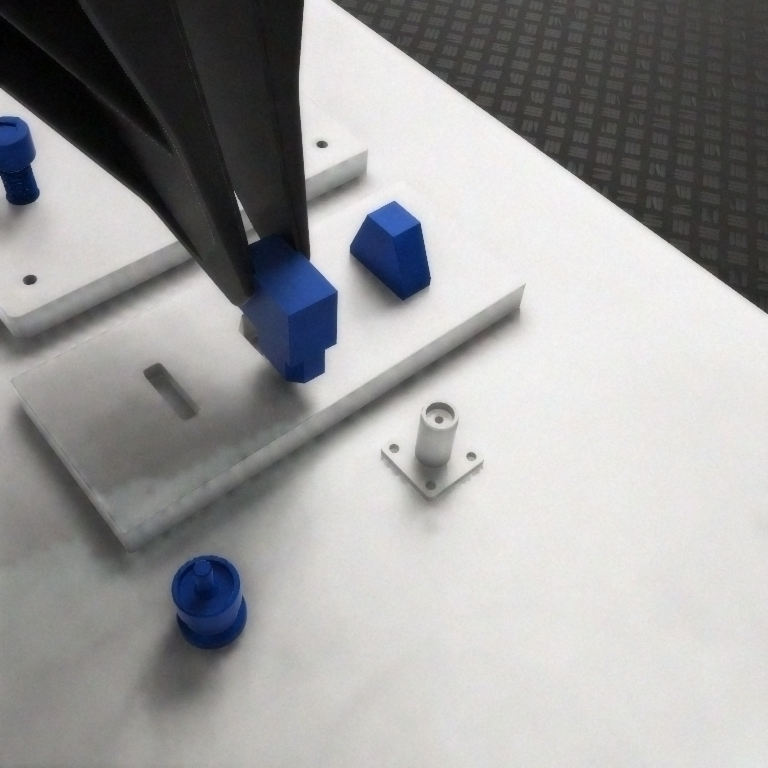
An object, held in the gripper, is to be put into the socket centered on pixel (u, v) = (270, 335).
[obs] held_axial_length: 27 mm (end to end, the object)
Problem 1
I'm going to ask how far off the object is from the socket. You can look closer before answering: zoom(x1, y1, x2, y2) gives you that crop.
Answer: zoom(150, 250, 440, 540)
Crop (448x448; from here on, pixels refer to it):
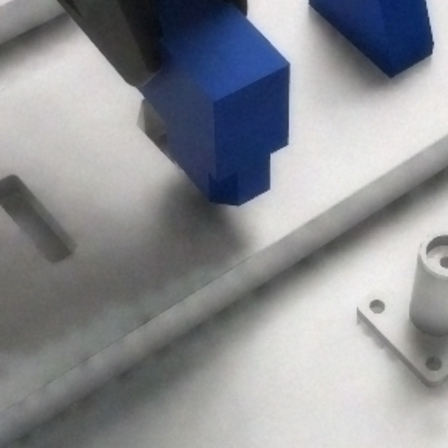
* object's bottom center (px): (213, 164)
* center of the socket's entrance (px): (185, 131)
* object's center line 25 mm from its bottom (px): (207, 42)
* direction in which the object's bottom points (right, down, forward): [-0.06, 0.61, 0.79]
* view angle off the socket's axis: 40.7°
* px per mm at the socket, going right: 6.6
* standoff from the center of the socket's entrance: 6.0 mm
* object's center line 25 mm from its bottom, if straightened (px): (209, 43)
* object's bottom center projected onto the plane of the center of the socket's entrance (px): (214, 189)
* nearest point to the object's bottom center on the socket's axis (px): (184, 105)

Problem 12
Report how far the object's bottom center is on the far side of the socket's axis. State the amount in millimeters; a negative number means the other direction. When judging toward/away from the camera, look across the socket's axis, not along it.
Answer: -11.5

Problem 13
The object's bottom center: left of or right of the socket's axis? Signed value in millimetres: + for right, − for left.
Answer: 3.9
